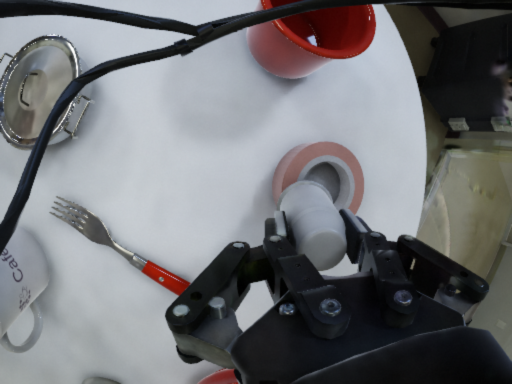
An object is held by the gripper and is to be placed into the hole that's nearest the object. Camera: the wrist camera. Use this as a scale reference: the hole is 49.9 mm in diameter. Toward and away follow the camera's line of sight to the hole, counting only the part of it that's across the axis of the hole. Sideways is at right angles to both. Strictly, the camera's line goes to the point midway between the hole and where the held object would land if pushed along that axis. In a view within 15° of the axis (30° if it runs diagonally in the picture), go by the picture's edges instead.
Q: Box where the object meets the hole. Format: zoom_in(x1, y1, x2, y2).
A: zoom_in(190, 100, 390, 300)
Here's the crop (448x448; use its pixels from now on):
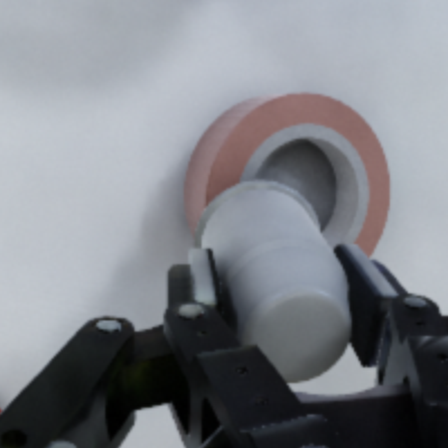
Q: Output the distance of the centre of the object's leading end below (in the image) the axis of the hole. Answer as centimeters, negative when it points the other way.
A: 2.11
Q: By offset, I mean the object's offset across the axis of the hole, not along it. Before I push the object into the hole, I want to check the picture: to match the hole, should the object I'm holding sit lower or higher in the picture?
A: higher
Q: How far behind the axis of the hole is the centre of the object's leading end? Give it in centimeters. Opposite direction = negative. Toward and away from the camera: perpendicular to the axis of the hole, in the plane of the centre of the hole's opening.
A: -1.83
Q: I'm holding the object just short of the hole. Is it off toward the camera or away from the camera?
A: It's off toward the camera.
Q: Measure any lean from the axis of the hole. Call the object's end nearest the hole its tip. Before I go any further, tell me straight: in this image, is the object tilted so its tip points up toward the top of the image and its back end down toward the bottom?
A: Yes
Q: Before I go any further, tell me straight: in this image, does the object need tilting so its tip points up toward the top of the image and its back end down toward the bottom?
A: No
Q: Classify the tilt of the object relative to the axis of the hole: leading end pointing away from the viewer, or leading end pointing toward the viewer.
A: Away
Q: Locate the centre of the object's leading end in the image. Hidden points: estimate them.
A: x=257, y=240
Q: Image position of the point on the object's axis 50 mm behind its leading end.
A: x=283, y=302
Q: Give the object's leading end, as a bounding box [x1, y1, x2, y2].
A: [194, 179, 318, 297]
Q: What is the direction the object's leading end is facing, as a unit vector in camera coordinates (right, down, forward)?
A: [0.03, -0.29, 0.96]
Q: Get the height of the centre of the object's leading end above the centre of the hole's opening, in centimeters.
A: 0.88 cm
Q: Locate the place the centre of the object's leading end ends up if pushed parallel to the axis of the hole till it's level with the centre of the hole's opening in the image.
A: x=247, y=235
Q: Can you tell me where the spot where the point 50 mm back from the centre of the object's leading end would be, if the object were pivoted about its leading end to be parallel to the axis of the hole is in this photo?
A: x=326, y=278
